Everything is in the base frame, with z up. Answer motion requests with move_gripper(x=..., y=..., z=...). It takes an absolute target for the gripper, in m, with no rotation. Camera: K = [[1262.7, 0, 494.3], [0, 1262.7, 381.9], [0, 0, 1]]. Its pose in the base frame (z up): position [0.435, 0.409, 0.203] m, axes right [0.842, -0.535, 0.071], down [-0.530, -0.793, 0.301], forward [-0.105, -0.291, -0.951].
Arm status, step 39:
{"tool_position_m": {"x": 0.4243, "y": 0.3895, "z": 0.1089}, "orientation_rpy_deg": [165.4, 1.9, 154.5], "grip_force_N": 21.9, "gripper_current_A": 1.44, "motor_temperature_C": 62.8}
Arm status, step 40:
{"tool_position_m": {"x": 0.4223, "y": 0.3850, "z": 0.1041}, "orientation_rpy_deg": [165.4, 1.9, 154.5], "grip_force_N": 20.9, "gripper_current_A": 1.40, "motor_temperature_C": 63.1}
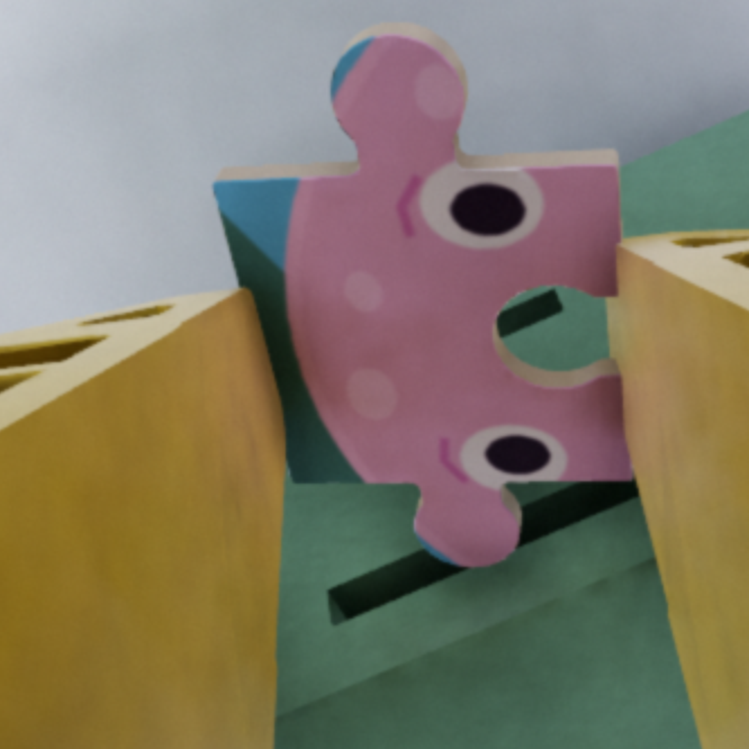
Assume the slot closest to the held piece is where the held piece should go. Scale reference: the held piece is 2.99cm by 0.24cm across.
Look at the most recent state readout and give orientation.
[165.4, 1.9, 154.5]

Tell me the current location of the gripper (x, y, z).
{"x": 0.4223, "y": 0.3850, "z": 0.1041}

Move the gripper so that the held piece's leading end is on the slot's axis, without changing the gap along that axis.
move_gripper(x=0.4234, y=0.3862, z=0.1000)

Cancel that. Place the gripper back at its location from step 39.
move_gripper(x=0.4243, y=0.3895, z=0.1089)
